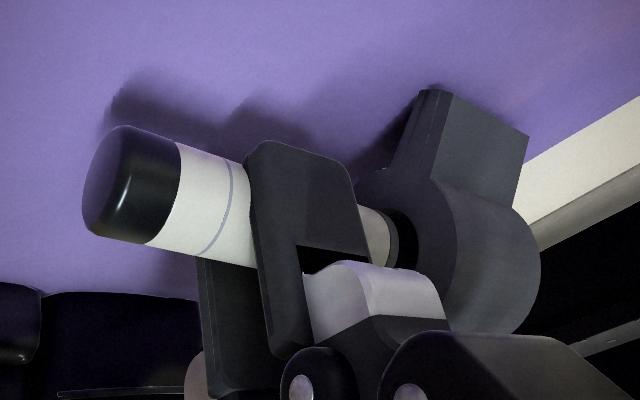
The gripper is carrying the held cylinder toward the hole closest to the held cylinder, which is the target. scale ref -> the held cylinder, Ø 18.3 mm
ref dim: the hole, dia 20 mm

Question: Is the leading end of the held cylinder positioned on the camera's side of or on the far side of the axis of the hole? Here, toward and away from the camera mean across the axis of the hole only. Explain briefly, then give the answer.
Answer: Leading end at (369, 250), hole at (382, 252)
Gap along the axis ≈ 1.3 mm
Pushed straight in, it lands at (373, 251)
Its miss has a component of 8.9 px away from the camera
Scale that way ≈ 3.33 px/mm
Offset = 8.9 / 3.33 = 2.7 mm
Answer: Far side
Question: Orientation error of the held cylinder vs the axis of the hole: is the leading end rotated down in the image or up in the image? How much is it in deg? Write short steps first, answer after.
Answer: Leading end at (369, 250)
50 mm back along its center line: (161, 193)
If it were straight, that would be at (163, 209)
The difference has a component of 15.5 px up in the image
At about 6.03 px/mm, that's 15.5 / 6.03 = 2.6 mm
Its tail end leans asin(2.6 / 50) = 3° that way, so its leading end points down in the image
Answer: Down, 3°
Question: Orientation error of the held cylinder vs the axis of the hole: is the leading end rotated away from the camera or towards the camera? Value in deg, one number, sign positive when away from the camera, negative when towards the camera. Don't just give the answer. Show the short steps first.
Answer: If it were straight, the held cylinder would be seen about 43° from end-on
It's seen about 46° from end-on
Its tail end leans 46 - 43 = 3° away from the camera, so its leading end points towards the camera
Answer: -3
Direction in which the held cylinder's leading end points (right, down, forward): [0.75, 0.25, 0.61]
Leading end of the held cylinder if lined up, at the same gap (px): (378, 251)
